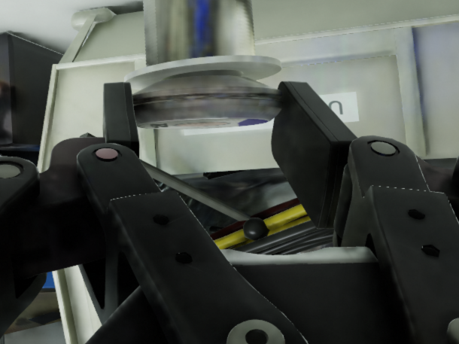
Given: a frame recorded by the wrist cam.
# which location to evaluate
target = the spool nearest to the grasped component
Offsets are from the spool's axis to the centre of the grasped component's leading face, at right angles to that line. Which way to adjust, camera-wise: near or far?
Far.

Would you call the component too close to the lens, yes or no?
Yes

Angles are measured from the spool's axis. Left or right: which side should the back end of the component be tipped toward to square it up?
Right

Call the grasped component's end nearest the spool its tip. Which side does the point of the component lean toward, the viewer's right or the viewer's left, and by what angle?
The viewer's right, 2°
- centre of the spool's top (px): (200, 78)
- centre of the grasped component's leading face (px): (201, 83)
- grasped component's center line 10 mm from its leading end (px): (202, 119)
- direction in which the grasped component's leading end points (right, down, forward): [-0.03, -1.00, 0.09]
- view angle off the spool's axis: 81°
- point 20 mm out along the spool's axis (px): (205, 150)
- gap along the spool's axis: 1.7 mm
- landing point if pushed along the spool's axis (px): (201, 76)
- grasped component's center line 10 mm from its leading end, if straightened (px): (204, 119)
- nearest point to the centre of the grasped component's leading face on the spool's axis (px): (201, 84)
